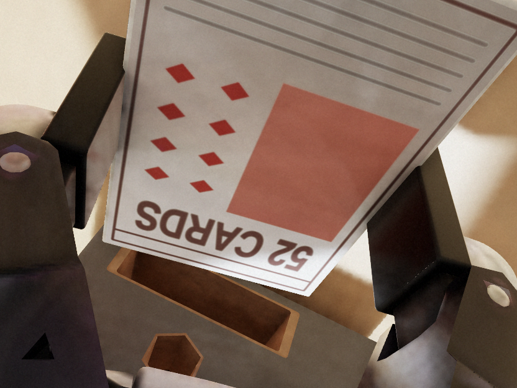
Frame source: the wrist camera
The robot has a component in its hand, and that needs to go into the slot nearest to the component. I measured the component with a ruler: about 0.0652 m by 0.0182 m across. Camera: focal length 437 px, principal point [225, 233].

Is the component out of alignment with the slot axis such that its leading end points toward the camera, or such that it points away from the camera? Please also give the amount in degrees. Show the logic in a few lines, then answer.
If it were straight, the component would be seen about 40° from end-on
It's seen about 39° from end-on
Its tail end leans 40 - 39 = 1° toward the camera, so its leading end points away from the camera
So: 1° away
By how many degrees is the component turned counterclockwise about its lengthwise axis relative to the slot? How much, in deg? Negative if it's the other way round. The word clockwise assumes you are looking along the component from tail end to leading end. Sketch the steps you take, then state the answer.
Across its leading end, its midline runs from [110, 219] to [309, 274]
Matched to the slot, that would run from [120, 201] to [306, 294]
So it's rolled about 14° counterclockwise
So: 14
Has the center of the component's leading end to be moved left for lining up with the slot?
No
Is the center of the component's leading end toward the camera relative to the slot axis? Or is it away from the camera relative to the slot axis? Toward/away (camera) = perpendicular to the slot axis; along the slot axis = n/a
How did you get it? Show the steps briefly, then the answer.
Leading end at [212, 247], slot at [206, 292]
Gap along the axis ≈ 32.1 mm
Pushed straight in, it lands at [191, 299]
Its miss has a component of 12.5 px toward the camera
Scale that way ≈ 2.27 px/mm
Offset = 12.5 / 2.27 = 5.5 mm
So: Toward
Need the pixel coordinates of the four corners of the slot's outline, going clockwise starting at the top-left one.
[140, 237], [291, 311], [278, 352], [115, 271]
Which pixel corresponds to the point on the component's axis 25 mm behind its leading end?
[236, 194]
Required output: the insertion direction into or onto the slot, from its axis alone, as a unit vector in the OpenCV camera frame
[-0.27, 0.61, 0.74]
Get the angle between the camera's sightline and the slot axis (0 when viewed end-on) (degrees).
34
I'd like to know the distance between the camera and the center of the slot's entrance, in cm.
16.6 cm
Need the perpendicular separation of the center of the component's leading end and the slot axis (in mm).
6.8
